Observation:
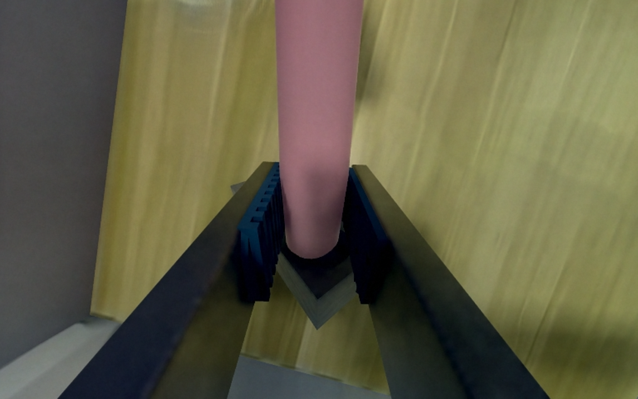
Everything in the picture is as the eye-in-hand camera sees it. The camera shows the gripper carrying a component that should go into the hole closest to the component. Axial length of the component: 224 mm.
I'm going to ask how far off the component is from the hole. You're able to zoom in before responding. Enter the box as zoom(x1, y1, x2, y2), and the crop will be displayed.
zoom(130, 50, 440, 360)
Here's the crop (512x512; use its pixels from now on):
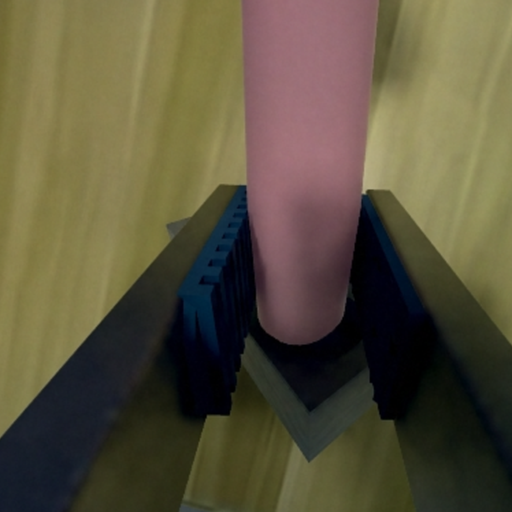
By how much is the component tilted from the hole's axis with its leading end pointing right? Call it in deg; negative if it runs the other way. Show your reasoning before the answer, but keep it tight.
Leading end at (301, 317)
50 mm back along its center line: (304, 129)
If it were straight, that would be at (299, 129)
The difference has a component of 4.7 px right
At about 5.53 px/mm, that's 4.7 / 5.53 = 0.8 mm
Its back end leans asin(0.8 / 50) = 1° that way, so its leading end points left
=> -1
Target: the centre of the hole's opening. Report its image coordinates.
(322, 321)
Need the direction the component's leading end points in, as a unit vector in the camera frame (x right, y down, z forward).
[-0.03, 0.81, 0.58]
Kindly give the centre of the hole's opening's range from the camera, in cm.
9.0 cm
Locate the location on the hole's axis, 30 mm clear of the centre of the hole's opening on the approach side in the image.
(326, 233)
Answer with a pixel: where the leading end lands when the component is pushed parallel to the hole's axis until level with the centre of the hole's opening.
(301, 325)
